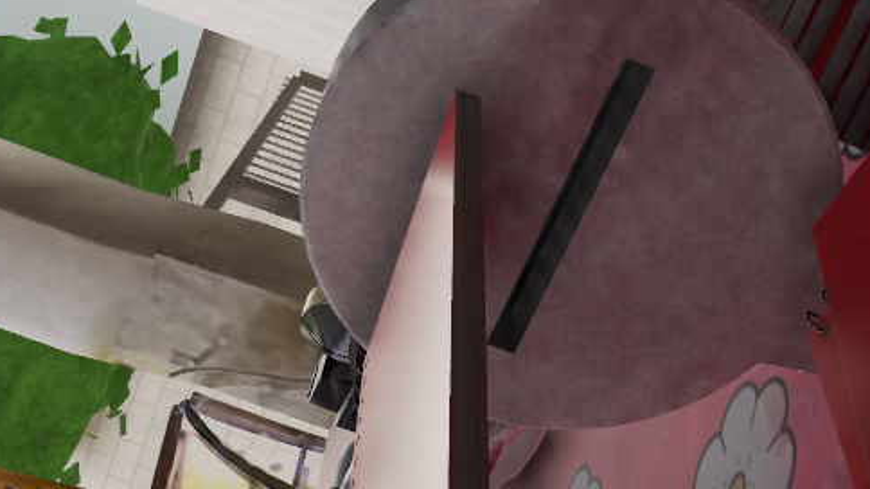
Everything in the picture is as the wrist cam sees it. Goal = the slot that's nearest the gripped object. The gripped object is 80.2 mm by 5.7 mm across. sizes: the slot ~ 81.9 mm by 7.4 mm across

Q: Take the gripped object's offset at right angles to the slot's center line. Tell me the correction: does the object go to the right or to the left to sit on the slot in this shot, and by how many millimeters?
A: To the right, 34 millimeters
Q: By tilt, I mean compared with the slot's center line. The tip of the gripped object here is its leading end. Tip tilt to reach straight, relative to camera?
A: 6° away from the camera.
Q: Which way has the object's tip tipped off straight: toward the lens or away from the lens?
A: Toward the lens, by 6°.
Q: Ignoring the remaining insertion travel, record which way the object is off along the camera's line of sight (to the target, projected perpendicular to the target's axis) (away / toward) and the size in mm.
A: Away, 3 mm
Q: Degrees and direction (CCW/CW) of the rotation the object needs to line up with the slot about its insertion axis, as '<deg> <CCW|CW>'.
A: 5 CW
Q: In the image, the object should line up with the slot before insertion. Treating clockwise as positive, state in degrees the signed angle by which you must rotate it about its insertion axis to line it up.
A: +5°
